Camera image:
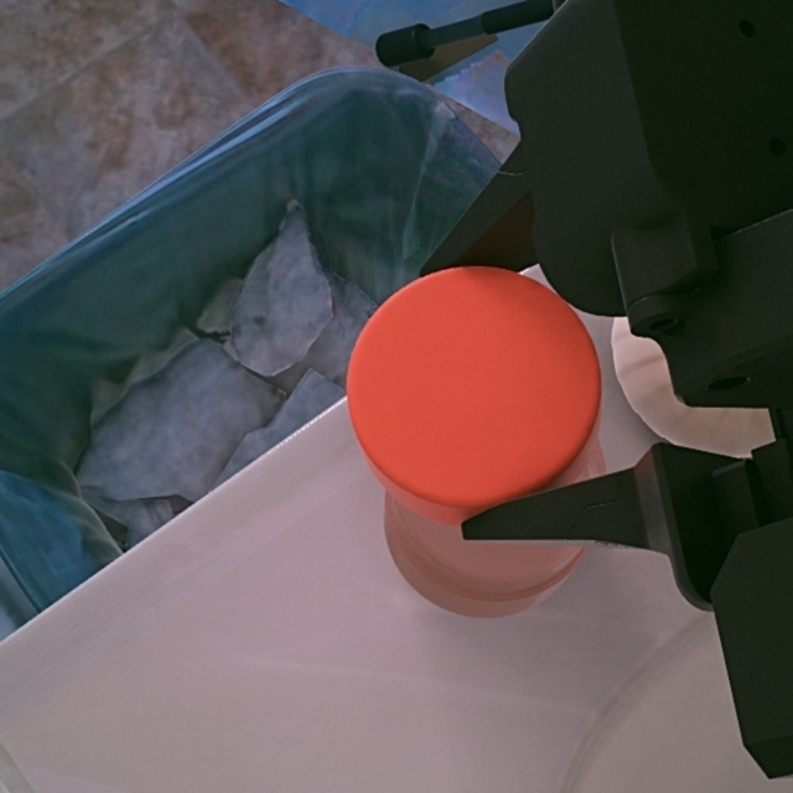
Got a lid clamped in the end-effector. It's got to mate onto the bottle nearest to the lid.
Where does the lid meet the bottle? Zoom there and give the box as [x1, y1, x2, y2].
[310, 180, 790, 660]
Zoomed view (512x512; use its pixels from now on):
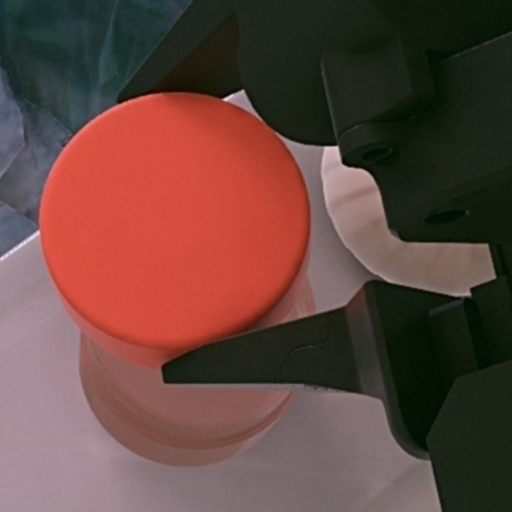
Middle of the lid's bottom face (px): (178, 242)
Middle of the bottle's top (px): (203, 314)
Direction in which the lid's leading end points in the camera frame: [0.10, 0.31, 0.94]
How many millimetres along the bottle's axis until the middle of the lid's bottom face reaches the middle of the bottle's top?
Hard to tell when looking along the axis: probably 0 to 13 mm. A look from the side would help.
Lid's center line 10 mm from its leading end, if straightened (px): (181, 230)
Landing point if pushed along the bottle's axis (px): (176, 250)
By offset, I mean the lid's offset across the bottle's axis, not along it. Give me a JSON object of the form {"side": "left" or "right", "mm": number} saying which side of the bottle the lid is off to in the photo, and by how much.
{"side": "left", "mm": 6}
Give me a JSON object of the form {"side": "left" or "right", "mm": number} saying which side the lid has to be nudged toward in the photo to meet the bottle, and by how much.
{"side": "right", "mm": 6}
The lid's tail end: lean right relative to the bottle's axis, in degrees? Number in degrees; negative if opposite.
-7.1
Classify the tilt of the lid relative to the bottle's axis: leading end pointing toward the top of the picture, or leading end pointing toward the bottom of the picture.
Down
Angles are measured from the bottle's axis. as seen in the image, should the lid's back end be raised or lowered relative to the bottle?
it should be lowered.
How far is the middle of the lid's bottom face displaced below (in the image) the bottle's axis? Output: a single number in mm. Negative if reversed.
-14
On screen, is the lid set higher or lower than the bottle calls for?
higher
